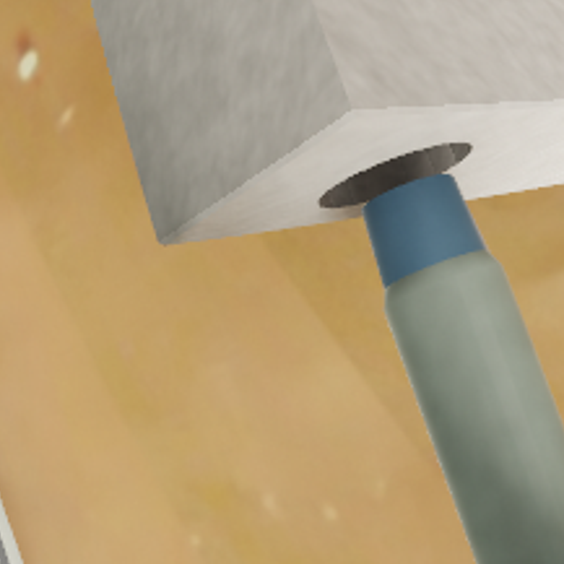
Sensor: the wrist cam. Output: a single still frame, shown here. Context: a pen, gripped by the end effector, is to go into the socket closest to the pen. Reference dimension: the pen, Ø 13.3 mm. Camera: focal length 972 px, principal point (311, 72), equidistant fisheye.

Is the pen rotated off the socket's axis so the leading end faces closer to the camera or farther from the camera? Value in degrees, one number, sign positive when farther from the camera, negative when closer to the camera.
1.9
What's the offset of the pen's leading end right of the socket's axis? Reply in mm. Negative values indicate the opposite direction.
0.5
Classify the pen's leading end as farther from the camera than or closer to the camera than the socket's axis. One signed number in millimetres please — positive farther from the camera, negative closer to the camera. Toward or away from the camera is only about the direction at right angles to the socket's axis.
-0.3
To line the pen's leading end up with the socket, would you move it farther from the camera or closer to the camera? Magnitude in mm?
0.3 mm farther
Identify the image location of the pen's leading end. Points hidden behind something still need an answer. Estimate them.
(407, 194)
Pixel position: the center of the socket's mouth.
(395, 176)
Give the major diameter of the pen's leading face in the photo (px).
100
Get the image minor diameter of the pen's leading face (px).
22
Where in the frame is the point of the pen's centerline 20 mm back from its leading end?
(472, 368)
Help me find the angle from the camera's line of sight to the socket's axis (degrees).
78.0
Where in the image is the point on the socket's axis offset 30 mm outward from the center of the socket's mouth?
(491, 436)
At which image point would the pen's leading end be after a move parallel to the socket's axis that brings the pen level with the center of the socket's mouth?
(399, 174)
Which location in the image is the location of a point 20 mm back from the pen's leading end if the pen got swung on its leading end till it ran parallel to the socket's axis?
(471, 368)
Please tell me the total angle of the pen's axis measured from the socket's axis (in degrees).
1.9
